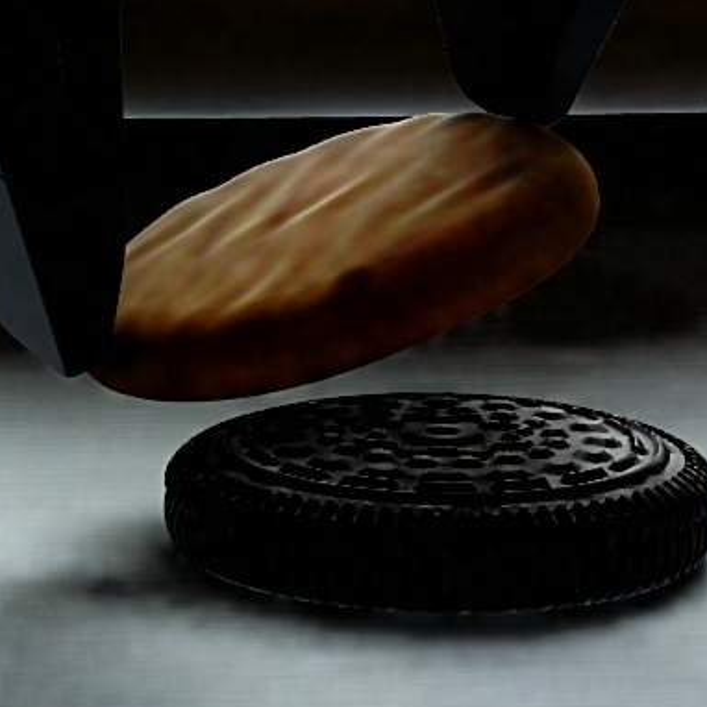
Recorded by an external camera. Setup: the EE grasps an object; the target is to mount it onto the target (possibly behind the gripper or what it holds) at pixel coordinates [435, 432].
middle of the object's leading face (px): (351, 290)
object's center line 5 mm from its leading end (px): (331, 235)
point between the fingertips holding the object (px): (276, 240)
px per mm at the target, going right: 12.6
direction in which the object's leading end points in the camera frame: [0.31, 0.89, 0.32]
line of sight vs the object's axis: 72°
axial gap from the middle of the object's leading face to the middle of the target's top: 9.1 mm
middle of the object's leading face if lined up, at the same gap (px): (437, 319)
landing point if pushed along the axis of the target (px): (349, 401)
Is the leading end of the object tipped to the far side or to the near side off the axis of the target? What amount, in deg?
7° to the far side
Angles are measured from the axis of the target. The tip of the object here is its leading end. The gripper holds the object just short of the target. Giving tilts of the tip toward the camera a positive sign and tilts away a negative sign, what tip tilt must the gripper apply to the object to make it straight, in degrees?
+7°
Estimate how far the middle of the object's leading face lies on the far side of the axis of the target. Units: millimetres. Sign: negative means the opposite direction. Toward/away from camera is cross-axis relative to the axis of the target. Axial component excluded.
10.5
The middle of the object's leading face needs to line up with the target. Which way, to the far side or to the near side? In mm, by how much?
10.5 mm to the near side
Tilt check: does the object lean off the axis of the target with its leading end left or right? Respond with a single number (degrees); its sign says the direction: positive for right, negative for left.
19
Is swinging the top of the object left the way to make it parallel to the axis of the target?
no
